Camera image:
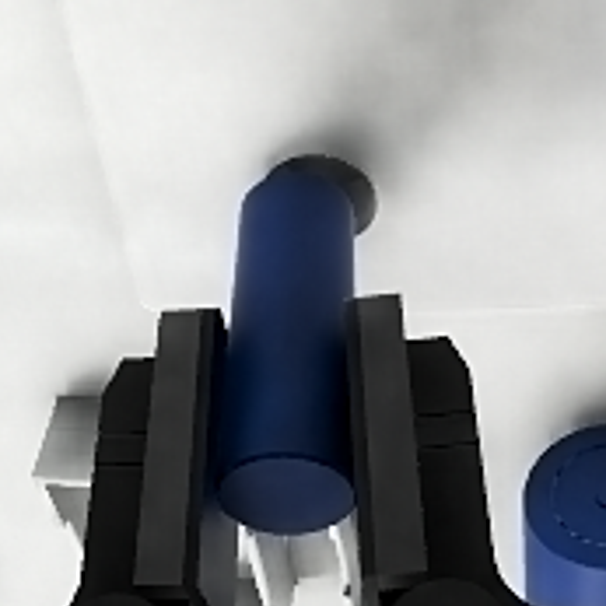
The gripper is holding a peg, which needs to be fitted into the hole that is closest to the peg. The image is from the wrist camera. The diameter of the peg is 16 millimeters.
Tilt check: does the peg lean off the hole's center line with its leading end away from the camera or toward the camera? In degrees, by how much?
away, 1 deg

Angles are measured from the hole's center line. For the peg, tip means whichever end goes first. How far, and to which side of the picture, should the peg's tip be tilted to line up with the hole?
5° to the right

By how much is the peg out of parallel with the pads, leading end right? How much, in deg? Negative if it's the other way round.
+1

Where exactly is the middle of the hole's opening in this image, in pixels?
(318, 201)

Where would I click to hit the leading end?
(297, 214)

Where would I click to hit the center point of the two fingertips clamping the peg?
(291, 389)

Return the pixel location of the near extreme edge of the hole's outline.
(326, 156)

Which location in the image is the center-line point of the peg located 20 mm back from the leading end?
(293, 315)

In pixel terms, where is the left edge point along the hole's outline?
(260, 191)

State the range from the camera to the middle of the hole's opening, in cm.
17.4 cm

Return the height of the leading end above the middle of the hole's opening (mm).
3.9 mm

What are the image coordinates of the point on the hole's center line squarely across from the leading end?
(315, 219)

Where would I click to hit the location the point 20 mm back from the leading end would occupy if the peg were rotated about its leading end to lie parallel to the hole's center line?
(278, 316)

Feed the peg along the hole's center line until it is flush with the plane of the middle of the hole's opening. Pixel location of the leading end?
(300, 196)
